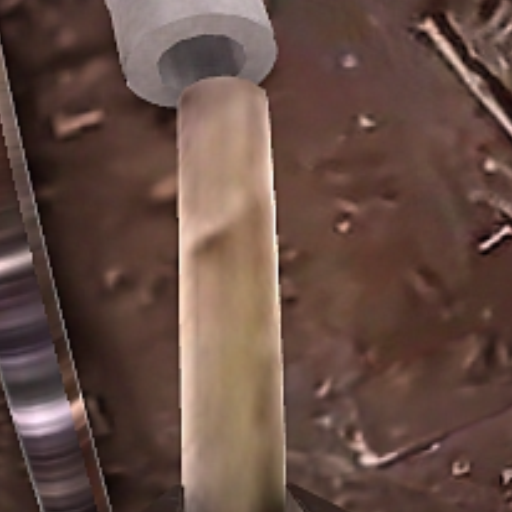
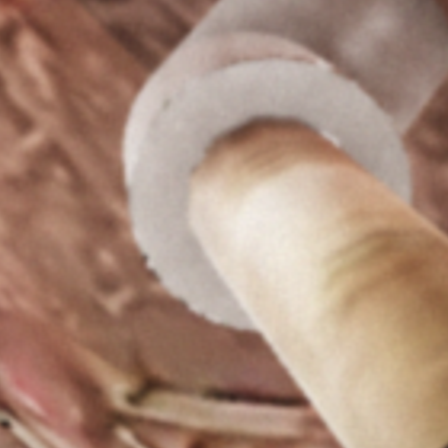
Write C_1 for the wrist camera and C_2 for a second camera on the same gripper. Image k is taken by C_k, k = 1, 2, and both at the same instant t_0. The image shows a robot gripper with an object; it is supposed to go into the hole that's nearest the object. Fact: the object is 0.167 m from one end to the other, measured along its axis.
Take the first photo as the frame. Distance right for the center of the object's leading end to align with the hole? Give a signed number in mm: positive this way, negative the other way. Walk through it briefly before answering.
Leading end at x=223, y=101, hole at x=201, y=63
Gap along the axis ≈ 11.3 mm
Pushed straight in, it lands at x=212, y=62
Its miss has a component of 10.6 px right
Scale that way ≈ 4.75 px/mm
Offset = 10.6 / 4.75 = 2.2 mm
Final answer: -2.2
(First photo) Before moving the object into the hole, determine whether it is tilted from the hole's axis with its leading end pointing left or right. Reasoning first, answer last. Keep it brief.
Leading end at x=223, y=101
50 mm back along its center line: x=230, y=321
If it were straight, that would be at x=277, y=315
The difference has a component of 47.4 px left
At about 5.46 px/mm, that's 47.4 / 5.46 = 8.7 mm
Its back end leans asin(8.7 / 50) = 10° that way, so its leading end points right
Final answer: right
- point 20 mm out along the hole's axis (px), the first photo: x=220, y=134
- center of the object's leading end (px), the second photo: x=269, y=198
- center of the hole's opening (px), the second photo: x=272, y=196
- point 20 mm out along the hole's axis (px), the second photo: x=292, y=229
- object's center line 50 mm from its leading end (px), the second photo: x=419, y=359
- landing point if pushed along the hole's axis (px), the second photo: x=259, y=181
